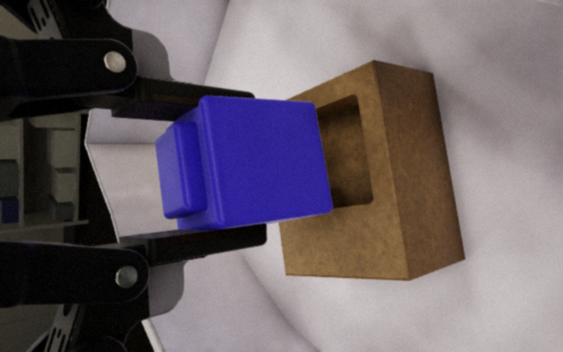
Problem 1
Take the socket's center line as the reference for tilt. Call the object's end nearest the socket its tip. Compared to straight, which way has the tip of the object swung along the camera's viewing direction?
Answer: Toward the camera
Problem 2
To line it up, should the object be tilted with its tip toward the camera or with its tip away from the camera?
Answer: Tilt it 6° with its tip away from the camera.
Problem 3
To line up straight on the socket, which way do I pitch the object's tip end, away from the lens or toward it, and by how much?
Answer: Away from the lens, 6°
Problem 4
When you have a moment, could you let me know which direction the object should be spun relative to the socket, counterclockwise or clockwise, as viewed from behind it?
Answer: Clockwise
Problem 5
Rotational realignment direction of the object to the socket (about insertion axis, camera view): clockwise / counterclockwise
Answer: clockwise
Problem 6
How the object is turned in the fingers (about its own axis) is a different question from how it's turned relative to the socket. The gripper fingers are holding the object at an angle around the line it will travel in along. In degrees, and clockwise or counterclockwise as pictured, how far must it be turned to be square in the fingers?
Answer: 7 degrees, clockwise
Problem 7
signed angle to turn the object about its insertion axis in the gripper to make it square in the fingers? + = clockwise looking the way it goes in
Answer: +7°
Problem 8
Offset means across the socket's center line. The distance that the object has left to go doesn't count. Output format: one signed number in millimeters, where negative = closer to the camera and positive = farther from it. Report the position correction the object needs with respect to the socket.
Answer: -4.1
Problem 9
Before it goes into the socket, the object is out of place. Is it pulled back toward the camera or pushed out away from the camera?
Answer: Pushed out
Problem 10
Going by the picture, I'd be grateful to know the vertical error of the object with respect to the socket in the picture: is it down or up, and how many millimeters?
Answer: Down, 2.8 mm
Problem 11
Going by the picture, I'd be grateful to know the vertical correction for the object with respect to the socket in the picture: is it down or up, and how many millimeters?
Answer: Up, 2.8 mm
